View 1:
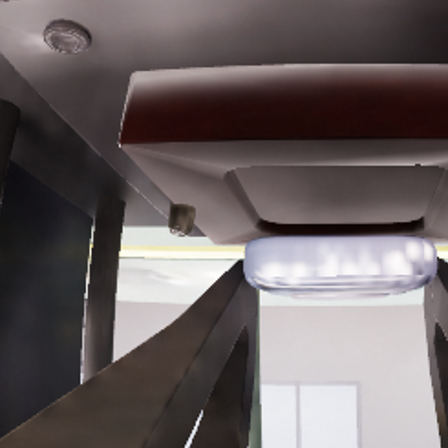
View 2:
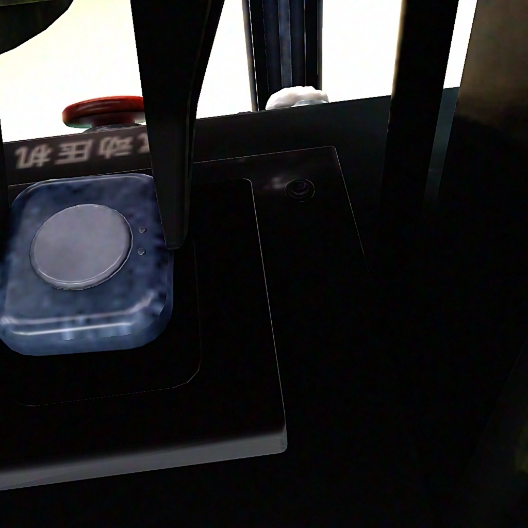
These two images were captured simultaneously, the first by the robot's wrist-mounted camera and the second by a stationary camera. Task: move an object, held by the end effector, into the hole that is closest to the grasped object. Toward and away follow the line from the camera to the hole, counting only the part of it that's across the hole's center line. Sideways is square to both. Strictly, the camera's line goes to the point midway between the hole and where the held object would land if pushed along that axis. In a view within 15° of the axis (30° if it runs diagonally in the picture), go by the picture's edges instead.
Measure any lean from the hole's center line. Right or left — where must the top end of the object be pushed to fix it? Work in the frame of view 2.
It must be pushed to the right.

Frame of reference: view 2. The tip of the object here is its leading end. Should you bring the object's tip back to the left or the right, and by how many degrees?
The left, 2°

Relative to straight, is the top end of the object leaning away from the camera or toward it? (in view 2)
It leans 6 degrees toward the camera.

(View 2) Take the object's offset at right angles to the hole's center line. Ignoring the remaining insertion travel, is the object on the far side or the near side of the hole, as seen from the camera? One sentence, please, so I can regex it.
It is on the far side.

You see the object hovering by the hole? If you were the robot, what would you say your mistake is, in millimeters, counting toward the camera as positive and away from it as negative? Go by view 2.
-2.3 mm

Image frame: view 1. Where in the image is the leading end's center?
(338, 248)

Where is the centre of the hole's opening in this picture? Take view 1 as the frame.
(340, 207)

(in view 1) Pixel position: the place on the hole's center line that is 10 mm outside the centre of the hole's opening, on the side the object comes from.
(340, 248)

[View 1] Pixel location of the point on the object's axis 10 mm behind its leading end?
(339, 292)

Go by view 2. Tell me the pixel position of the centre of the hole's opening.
(105, 302)

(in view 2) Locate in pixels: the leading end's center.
(93, 269)

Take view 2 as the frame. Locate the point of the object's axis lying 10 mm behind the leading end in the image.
(81, 246)

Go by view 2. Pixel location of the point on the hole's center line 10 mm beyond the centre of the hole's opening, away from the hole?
(94, 278)

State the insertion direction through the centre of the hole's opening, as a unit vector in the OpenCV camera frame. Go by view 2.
[0.06, 0.62, 0.78]

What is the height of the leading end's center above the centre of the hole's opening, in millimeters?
10.5 mm

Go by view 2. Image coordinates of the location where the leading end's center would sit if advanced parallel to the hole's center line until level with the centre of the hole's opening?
(104, 295)

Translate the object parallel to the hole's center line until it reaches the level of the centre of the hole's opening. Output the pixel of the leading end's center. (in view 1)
(338, 204)

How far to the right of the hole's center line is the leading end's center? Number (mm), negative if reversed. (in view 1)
-0.4
